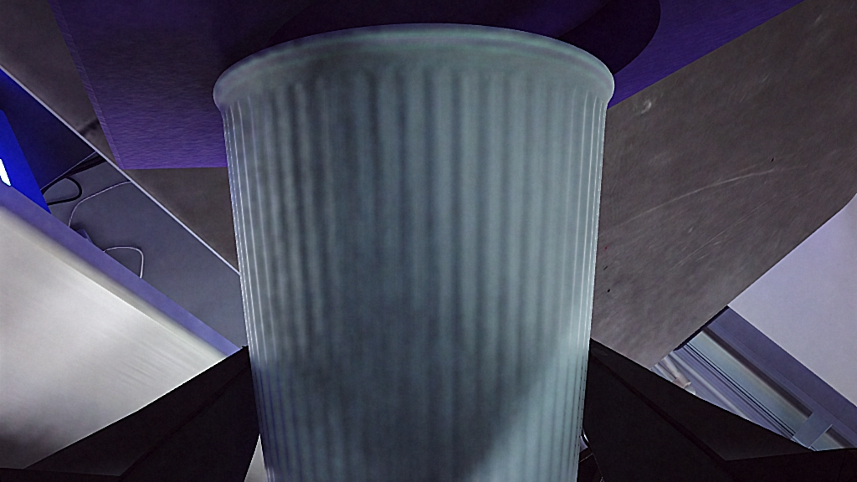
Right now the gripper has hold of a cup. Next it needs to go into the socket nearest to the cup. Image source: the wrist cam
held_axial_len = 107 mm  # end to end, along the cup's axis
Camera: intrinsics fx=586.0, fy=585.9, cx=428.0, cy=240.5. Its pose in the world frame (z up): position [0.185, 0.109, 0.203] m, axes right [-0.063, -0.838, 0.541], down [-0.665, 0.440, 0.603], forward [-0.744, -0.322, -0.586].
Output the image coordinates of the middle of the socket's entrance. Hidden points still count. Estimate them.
x=453, y=71
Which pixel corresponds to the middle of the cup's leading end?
x=413, y=100
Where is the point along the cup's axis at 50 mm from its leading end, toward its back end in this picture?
x=418, y=331
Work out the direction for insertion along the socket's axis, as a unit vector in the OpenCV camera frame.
[-0.13, -0.99, 0.11]
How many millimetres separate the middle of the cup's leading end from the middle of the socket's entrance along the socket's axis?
7.9 mm
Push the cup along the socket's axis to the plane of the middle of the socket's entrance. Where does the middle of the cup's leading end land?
x=408, y=66
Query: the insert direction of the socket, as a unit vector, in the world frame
[0.58, -0.36, -0.73]
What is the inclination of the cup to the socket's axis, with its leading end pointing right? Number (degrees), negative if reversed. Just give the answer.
6
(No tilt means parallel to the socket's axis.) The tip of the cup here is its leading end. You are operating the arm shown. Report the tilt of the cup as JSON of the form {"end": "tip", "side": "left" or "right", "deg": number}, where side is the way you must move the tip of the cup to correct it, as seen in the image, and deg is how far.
{"end": "tip", "side": "left", "deg": 6}
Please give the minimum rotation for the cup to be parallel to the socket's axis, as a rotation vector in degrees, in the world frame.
[5, 5, 1]
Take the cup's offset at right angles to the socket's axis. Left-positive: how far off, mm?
9.9 mm
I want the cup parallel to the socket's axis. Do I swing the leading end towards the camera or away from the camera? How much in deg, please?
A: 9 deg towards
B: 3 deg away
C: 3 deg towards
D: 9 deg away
B
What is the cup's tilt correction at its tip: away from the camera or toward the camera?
The tip needs 3° away from the camera.
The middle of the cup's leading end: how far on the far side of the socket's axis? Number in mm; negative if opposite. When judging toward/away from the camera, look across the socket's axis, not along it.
-6.5
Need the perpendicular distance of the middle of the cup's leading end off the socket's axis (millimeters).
11.9 mm
